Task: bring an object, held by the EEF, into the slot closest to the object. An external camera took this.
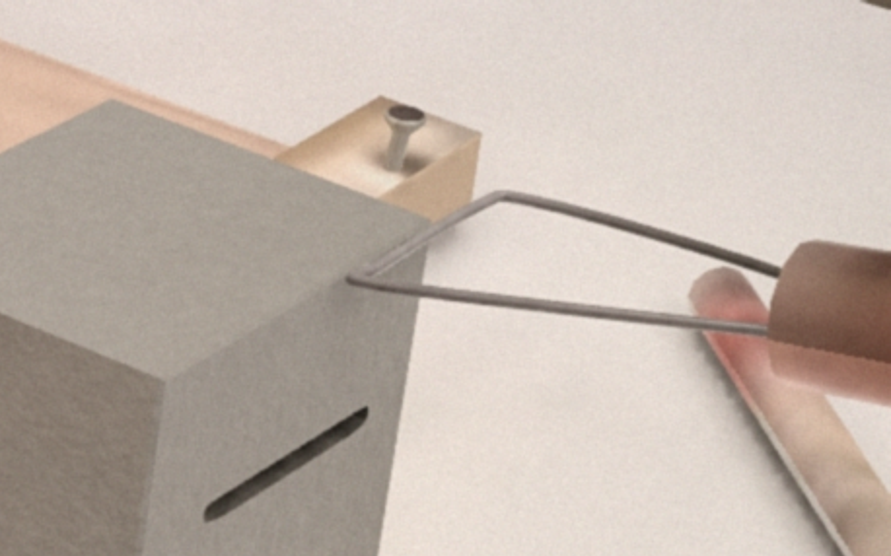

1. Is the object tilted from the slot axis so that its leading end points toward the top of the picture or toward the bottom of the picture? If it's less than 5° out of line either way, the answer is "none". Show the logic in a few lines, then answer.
Leading end at (414, 236)
50 mm back along its center line: (791, 303)
If it were straight, that would be at (785, 377)
The difference has a component of 69.3 px toward the top of the picture
At about 8.75 px/mm, that's 69.3 / 8.75 = 7.9 mm
Its back end leans asin(7.9 / 50) = 9° that way, so its leading end points toward the bottom of the picture
Answer: Down
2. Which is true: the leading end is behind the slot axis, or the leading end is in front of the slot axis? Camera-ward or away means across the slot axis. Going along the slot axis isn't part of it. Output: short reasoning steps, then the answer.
Leading end at (414, 236), slot at (287, 464)
Gap along the axis ≈ 1.4 mm
Pushed straight in, it lands at (405, 232)
Its miss has a component of 22.6 px away from the viewer
Scale that way ≈ 3.47 px/mm
Offset = 22.6 / 3.47 = 6.5 mm
Answer: Behind
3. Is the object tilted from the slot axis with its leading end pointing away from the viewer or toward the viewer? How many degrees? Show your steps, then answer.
If it were straight, the object would be seen about 66° from end-on
It's seen about 61° from end-on
Its back end leans 66 - 61 = 5° toward the viewer, so its leading end points away from the viewer
Answer: Away, 5°
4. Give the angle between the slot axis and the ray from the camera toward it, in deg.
65°
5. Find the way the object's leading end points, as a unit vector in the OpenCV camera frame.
[-0.83, -0.18, 0.53]
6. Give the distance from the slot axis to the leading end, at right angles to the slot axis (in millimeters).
31.6 mm
